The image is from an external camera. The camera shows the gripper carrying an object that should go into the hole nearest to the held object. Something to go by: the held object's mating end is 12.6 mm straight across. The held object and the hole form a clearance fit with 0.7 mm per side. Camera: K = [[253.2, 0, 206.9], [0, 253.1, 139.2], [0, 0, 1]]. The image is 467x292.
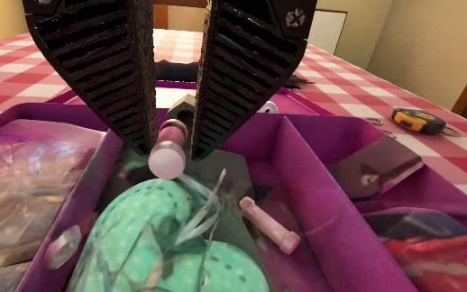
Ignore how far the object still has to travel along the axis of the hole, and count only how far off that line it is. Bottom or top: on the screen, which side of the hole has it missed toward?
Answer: top
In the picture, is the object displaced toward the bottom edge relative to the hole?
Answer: No
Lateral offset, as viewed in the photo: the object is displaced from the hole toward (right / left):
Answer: Left
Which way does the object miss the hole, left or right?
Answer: left
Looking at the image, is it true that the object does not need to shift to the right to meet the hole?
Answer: No
